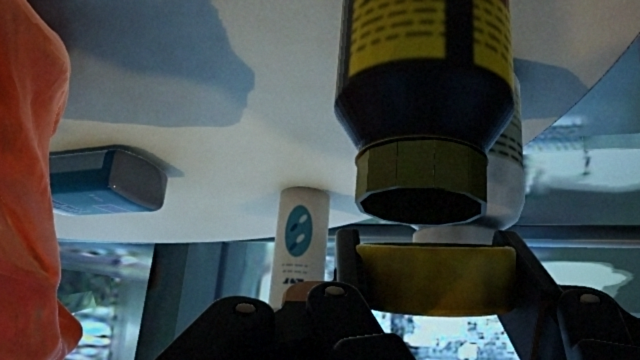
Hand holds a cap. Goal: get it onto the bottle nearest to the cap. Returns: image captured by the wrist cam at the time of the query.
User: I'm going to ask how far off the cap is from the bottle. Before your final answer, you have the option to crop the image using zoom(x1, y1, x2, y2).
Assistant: zoom(270, 40, 590, 360)
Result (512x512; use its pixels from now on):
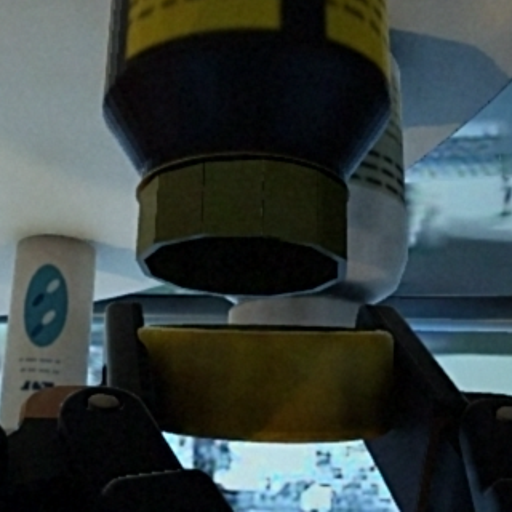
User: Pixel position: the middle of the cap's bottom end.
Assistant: (260, 326)
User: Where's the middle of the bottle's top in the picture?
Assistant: (240, 269)
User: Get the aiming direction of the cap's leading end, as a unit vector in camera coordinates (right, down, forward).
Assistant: [0.02, -1.00, 0.08]
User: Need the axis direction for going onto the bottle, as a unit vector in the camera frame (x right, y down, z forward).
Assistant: [0.08, -0.94, 0.34]
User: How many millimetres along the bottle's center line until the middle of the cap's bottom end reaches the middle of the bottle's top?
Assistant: 10.3 mm
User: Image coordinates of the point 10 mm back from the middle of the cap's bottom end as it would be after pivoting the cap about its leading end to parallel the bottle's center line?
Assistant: (259, 386)
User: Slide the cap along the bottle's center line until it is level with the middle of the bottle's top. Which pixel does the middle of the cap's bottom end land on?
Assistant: (261, 267)
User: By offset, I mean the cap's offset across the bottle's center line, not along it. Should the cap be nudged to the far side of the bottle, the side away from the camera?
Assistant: Yes
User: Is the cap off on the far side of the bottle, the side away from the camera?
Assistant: No
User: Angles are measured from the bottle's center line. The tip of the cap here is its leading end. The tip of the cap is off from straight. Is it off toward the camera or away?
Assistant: toward
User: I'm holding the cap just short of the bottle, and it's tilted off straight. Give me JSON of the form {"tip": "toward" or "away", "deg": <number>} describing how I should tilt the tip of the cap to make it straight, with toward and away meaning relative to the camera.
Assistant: {"tip": "away", "deg": 16}
